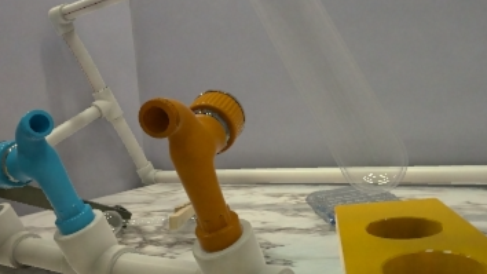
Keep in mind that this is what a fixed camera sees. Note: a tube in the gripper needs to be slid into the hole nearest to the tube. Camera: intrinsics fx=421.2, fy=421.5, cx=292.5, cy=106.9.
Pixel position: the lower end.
[390, 190]

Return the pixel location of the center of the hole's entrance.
[403, 227]

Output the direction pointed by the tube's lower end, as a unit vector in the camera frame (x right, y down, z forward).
[0.46, 0.86, -0.21]

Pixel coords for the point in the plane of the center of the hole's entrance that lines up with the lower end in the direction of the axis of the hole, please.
[394, 233]

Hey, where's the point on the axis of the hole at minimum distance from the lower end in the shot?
[399, 185]

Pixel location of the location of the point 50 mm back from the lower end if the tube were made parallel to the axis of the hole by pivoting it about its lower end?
[373, 15]

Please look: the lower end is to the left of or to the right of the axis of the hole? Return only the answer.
left

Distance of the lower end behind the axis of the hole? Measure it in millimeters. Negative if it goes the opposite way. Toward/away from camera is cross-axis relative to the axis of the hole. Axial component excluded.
-5.7

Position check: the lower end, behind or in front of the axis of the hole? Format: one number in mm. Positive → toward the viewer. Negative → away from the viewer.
5.7

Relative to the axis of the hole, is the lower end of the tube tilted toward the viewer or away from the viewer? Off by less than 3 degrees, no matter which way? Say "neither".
toward

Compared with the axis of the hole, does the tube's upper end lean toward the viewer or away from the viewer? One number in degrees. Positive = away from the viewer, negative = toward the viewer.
8

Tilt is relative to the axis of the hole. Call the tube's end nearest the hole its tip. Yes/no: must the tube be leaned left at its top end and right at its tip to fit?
no

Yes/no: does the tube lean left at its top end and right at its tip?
yes
